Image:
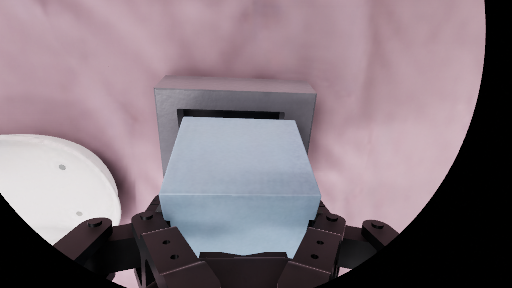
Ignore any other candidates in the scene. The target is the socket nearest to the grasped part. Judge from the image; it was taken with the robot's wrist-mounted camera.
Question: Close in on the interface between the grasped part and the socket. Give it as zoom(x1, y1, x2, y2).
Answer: zoom(140, 58, 370, 288)
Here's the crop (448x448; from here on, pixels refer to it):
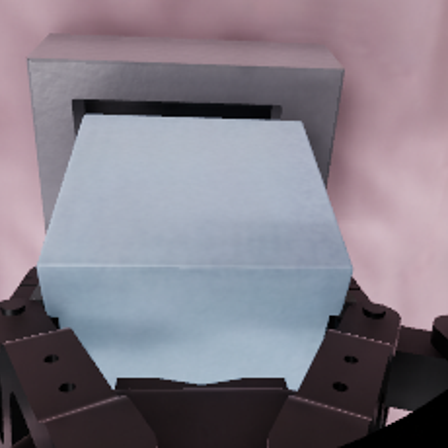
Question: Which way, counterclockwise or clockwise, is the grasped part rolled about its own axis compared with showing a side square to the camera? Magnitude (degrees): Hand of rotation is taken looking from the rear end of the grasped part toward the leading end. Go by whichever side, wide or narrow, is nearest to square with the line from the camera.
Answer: Clockwise, 2.6 degrees
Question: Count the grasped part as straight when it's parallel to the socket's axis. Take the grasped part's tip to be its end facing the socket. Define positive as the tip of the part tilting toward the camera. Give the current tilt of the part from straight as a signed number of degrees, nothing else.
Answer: 7.4
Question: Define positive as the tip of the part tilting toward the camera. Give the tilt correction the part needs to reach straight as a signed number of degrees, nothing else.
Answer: -7.4
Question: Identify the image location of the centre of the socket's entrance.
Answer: (176, 194)
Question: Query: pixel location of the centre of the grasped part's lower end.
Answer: (191, 203)
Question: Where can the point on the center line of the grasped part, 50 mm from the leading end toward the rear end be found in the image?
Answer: (192, 312)
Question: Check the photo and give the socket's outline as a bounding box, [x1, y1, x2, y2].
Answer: [71, 98, 282, 274]
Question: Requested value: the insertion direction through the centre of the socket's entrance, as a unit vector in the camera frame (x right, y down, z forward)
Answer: [-0.06, -0.45, 0.89]
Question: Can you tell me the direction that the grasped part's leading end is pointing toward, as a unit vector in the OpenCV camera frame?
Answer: [-0.06, -0.56, 0.83]
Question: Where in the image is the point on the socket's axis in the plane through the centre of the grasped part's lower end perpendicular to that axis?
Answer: (176, 203)
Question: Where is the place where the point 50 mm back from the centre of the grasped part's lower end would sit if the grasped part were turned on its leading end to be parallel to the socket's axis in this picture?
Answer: (191, 295)
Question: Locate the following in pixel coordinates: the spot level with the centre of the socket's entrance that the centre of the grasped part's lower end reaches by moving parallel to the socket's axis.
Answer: (191, 195)
